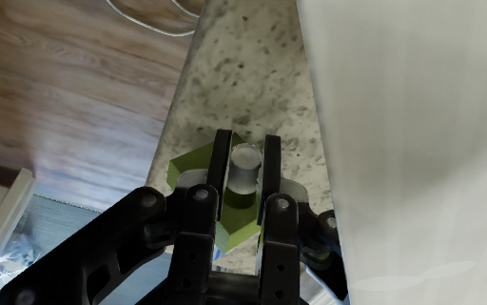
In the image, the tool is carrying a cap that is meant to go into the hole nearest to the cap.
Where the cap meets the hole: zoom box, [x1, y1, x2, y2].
[180, 120, 290, 230]
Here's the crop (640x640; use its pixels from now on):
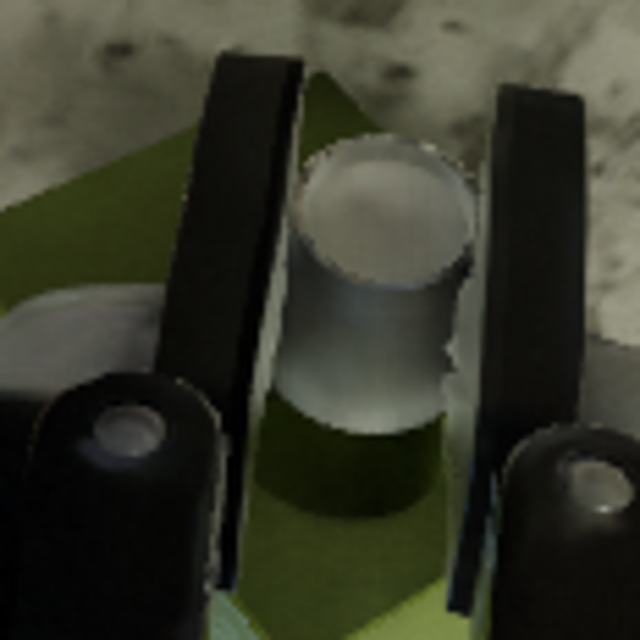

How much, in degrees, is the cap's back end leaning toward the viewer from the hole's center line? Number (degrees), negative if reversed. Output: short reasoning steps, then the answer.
If it were straight, the cap would be seen about 40° from end-on
It's seen about 34° from end-on
Its back end leans 40 - 34 = 6° toward the viewer, so its leading end points away from the viewer
=> 6

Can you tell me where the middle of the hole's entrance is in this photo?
x=336, y=420

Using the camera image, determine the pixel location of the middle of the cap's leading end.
x=367, y=343

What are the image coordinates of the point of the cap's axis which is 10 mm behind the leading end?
x=377, y=272

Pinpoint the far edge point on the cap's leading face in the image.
x=397, y=257

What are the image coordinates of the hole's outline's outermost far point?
x=368, y=333

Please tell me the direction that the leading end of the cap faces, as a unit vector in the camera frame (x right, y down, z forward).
[-0.08, 0.61, 0.79]

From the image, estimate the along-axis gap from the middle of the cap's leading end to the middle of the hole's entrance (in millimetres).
9.9 mm

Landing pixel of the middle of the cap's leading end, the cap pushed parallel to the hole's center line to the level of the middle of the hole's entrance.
x=341, y=414

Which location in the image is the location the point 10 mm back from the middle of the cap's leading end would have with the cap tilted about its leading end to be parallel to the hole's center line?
x=396, y=266

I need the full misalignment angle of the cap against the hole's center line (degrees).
10°
